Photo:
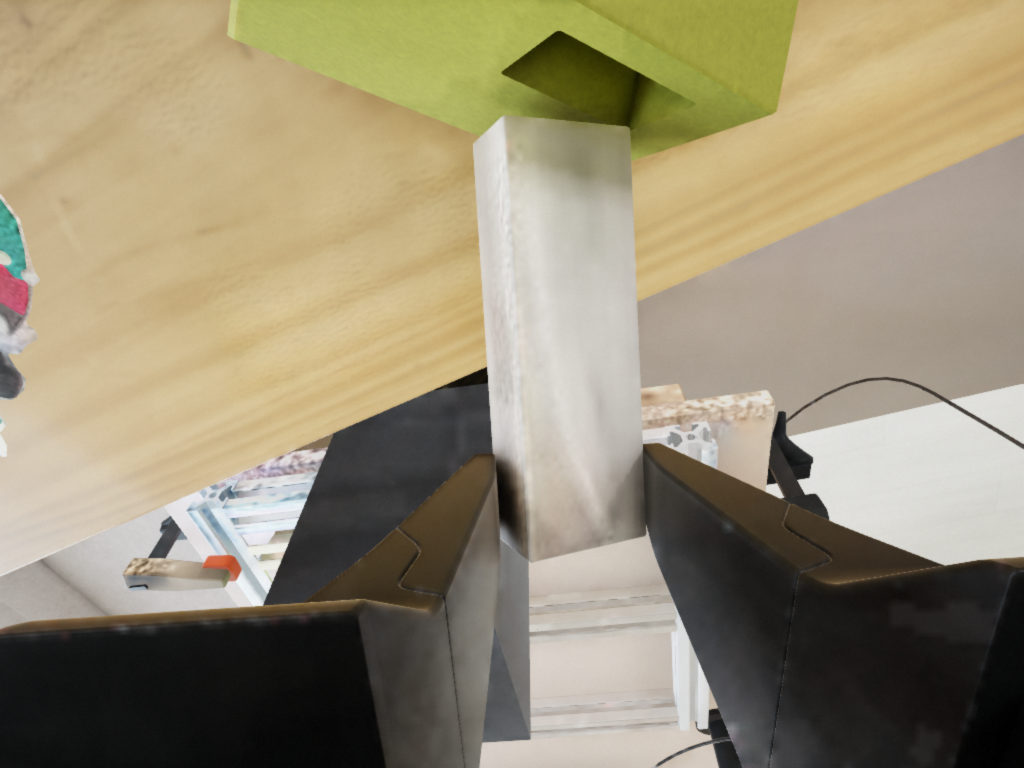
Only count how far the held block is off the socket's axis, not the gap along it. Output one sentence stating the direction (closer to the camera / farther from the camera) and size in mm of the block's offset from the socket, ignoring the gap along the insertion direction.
The block is 10.7 mm farther from the camera.
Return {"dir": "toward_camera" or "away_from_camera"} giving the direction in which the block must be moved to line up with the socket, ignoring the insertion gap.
{"dir": "toward_camera"}
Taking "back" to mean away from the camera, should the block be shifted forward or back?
forward
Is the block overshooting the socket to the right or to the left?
left
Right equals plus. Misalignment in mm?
-6.6 mm
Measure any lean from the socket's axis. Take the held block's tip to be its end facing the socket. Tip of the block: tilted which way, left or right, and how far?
14° to the left
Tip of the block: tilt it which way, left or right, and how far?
14° to the right
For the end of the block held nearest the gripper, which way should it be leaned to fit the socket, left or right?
left
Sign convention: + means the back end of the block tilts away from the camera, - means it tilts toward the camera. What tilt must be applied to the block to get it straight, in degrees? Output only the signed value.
-4
